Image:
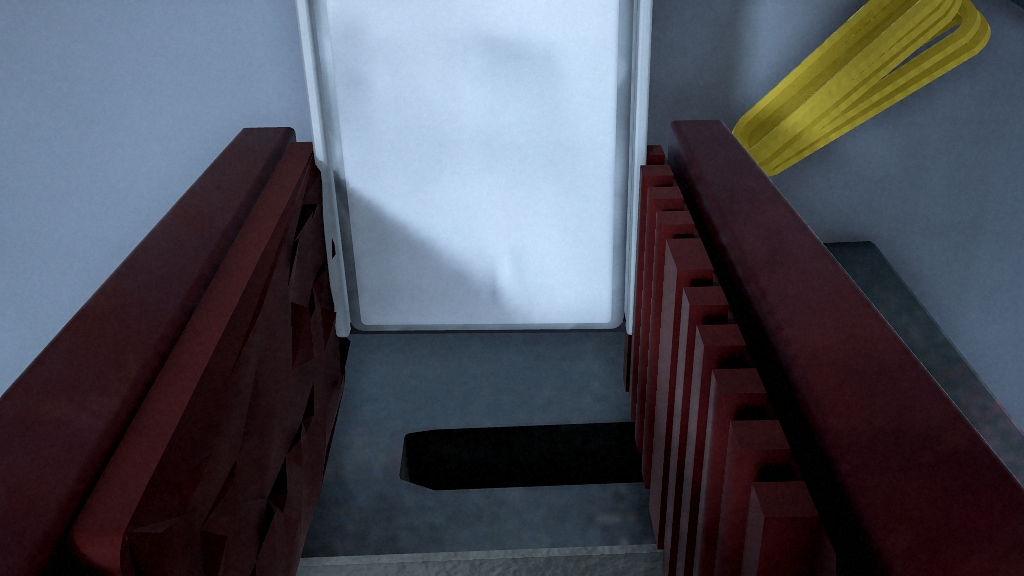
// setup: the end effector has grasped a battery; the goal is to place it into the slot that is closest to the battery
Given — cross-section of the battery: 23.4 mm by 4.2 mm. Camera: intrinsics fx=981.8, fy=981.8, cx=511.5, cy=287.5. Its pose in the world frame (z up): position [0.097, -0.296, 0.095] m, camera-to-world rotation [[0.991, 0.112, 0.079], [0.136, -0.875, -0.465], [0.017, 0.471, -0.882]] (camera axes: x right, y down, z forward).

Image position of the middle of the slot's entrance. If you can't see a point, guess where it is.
[564, 453]
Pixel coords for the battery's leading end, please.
[488, 330]
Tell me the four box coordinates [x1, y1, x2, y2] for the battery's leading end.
[334, 317, 640, 344]
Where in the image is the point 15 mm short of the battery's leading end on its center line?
[480, 148]
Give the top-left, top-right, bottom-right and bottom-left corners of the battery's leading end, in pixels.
[344, 319], [635, 317], [640, 342], [334, 344]
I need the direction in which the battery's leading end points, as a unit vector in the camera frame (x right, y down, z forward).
[0.03, 0.89, 0.46]
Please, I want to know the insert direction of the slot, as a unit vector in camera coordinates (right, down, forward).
[0.04, 0.88, 0.47]
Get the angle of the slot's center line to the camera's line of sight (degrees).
52
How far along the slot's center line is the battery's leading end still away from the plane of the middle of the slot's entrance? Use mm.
12 mm
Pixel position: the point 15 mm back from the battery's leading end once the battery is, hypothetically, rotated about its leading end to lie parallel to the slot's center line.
[477, 149]
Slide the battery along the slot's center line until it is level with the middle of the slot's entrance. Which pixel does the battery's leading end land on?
[495, 455]
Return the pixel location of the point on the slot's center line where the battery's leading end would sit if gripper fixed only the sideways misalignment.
[562, 328]
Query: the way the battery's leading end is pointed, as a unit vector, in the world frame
[0.16, -0.99, 0.01]
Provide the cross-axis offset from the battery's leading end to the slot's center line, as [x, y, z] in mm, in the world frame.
[5.8, 1.0, 0.2]
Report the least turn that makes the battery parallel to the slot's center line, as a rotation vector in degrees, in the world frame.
[1, 0, 1]
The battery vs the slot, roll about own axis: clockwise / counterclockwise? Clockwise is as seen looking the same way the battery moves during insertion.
Clockwise
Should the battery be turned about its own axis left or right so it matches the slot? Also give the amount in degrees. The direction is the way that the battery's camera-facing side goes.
2° right
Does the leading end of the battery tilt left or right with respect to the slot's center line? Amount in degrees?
1° left
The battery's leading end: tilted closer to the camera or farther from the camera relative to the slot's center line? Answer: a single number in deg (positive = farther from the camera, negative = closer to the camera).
-1
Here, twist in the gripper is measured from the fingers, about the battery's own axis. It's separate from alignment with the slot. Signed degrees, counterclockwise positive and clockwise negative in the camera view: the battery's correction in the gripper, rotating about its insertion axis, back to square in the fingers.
2°
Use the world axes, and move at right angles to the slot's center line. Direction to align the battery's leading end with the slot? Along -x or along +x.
+x
